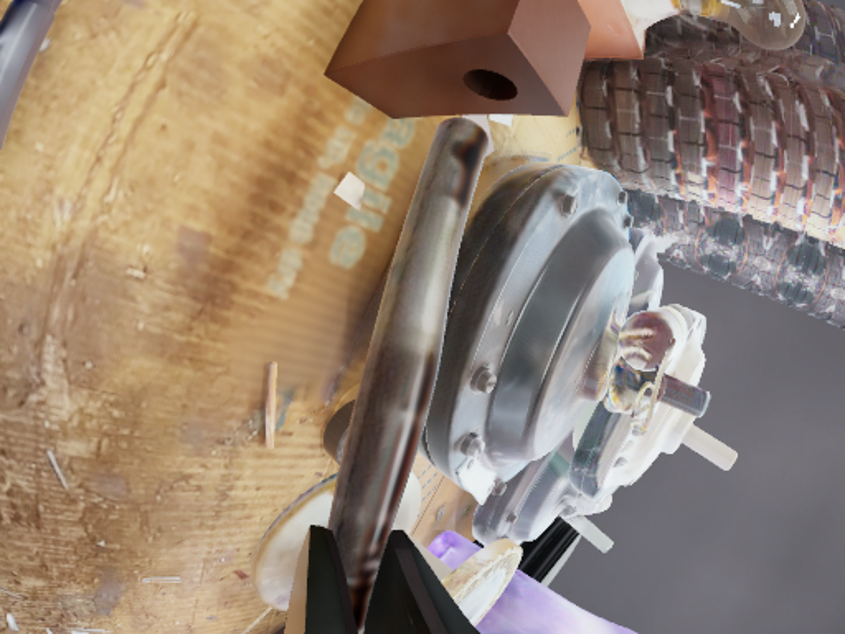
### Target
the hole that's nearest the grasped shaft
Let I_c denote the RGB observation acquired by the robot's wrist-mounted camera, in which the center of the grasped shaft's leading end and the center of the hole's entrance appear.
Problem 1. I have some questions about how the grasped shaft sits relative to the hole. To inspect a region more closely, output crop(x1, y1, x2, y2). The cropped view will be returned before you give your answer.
crop(290, 30, 630, 370)
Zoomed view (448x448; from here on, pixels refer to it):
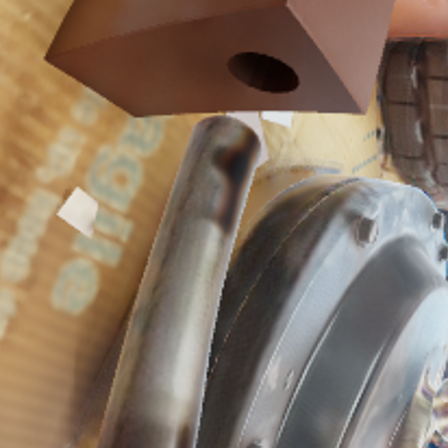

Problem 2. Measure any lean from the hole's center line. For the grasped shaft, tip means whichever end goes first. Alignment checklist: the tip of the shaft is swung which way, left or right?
left

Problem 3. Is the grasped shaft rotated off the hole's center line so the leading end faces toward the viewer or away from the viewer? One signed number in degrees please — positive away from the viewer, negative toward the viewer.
16

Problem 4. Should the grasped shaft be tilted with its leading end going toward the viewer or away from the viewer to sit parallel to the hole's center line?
Toward

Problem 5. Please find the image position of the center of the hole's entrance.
(262, 73)

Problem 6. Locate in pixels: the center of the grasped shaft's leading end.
(228, 131)

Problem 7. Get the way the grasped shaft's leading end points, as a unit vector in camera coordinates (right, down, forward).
[0.24, -0.96, 0.18]

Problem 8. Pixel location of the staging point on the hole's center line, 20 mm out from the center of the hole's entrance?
(233, 154)

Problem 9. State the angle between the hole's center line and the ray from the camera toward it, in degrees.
60°

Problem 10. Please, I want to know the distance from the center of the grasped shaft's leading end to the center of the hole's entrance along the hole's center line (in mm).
15.8 mm

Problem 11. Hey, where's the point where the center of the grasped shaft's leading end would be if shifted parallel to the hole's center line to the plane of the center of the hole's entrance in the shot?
(251, 68)
